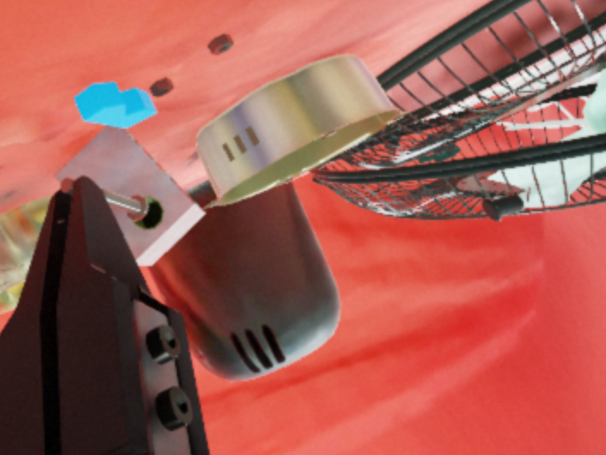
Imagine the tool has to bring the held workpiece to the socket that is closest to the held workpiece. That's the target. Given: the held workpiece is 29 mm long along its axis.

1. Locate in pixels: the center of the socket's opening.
(147, 212)
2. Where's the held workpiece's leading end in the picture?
(141, 209)
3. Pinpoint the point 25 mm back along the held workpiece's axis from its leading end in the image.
(77, 188)
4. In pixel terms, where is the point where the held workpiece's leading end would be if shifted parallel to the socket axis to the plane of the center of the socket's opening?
(156, 216)
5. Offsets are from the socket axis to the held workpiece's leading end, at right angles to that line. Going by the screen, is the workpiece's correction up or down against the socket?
The correction is up on the screen.
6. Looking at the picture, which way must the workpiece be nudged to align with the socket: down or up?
Up
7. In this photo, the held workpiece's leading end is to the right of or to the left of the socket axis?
right
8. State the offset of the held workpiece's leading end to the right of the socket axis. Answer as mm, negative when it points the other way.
+2.8
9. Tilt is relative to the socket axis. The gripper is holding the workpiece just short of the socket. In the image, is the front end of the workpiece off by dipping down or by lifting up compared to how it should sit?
down
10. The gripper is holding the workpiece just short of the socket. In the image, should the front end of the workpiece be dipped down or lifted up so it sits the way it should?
up
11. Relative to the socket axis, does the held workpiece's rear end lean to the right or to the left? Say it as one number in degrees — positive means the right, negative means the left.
-24
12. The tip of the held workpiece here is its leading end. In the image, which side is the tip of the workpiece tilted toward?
Right
